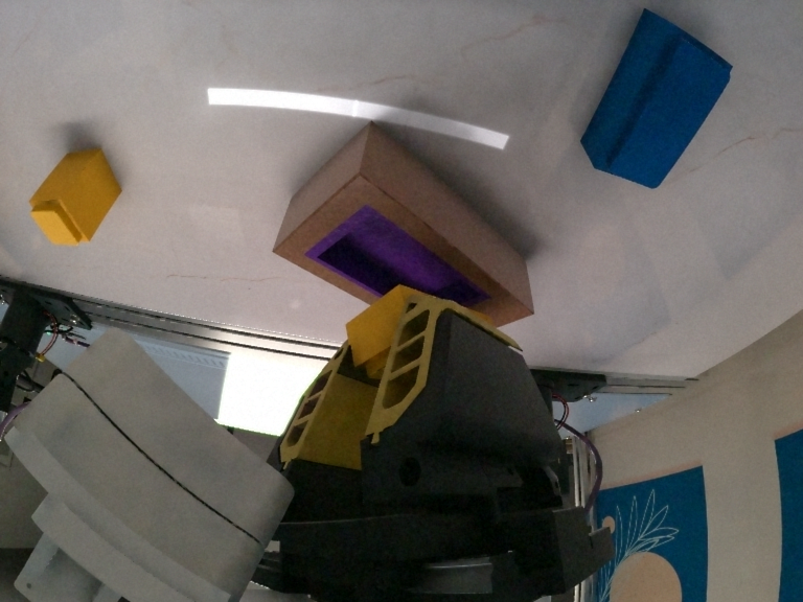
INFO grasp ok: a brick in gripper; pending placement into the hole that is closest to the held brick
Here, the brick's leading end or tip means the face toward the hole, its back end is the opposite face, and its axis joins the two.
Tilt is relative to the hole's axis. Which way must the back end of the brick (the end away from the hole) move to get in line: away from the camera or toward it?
Toward it
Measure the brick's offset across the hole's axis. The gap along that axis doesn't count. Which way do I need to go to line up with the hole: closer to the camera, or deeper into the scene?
Closer to the camera.
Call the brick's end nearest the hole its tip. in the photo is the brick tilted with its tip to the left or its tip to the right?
left
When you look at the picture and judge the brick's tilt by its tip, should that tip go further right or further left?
The tip should go further right.
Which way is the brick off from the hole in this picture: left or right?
right
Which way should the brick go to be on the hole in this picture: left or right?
left
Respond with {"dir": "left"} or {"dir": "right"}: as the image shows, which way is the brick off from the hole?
{"dir": "right"}
